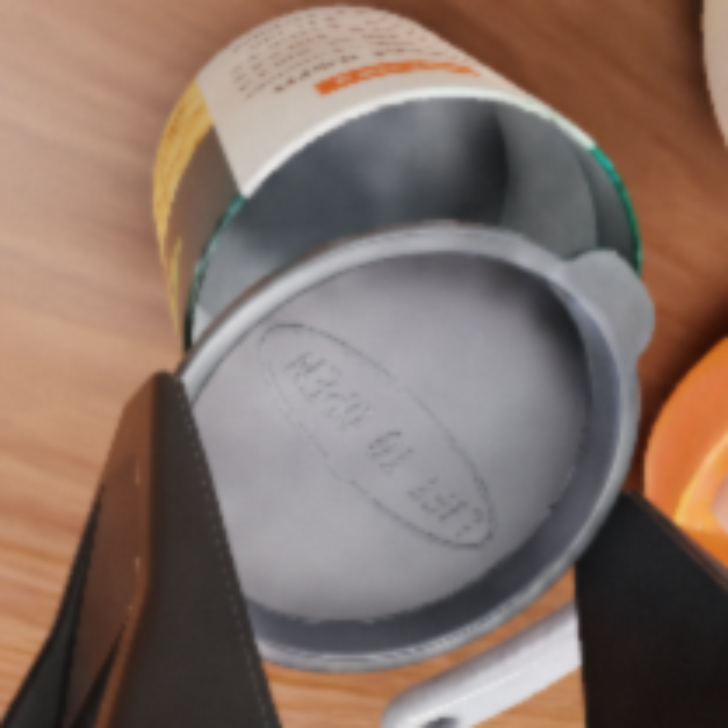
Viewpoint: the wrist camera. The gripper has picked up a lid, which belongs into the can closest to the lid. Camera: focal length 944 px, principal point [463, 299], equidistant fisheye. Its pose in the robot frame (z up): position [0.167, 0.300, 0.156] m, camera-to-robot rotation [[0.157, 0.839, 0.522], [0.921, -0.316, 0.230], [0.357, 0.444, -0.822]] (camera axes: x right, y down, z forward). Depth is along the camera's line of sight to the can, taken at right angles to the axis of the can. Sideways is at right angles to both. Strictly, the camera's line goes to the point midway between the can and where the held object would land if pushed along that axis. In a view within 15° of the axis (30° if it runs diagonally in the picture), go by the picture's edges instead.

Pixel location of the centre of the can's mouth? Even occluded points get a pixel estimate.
[429, 330]
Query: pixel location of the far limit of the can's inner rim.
[511, 479]
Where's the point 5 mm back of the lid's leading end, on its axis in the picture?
[402, 467]
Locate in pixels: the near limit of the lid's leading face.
[275, 267]
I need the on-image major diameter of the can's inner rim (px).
472 px
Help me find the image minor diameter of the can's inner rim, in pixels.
388 px
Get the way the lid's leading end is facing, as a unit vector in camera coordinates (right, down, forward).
[-0.38, -0.39, 0.84]
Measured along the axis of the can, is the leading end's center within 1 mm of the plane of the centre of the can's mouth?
No
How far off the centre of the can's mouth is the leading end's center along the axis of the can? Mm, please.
5.5 mm
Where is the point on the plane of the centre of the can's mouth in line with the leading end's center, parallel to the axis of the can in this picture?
[377, 423]
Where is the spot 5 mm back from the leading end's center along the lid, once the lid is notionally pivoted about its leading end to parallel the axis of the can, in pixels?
[401, 469]
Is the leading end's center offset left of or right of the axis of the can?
Left
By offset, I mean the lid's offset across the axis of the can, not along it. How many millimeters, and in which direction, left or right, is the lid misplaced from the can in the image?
12.2 mm, left
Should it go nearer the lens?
Yes
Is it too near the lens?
No
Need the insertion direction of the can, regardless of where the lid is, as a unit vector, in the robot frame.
[0.00, 0.00, -1.00]
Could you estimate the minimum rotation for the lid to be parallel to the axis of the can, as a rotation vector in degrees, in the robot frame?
[2, 3, 0]
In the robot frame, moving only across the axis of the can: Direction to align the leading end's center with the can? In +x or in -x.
-x
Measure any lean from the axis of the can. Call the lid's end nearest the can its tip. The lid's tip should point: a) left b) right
b
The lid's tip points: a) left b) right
a
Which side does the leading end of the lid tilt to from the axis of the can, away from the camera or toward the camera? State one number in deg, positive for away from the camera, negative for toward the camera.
+2
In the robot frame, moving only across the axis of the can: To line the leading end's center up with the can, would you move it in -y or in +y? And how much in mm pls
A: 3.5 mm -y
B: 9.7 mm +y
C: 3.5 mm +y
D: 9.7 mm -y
B
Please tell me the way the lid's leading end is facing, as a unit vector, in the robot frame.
[0.05, -0.03, -1.00]
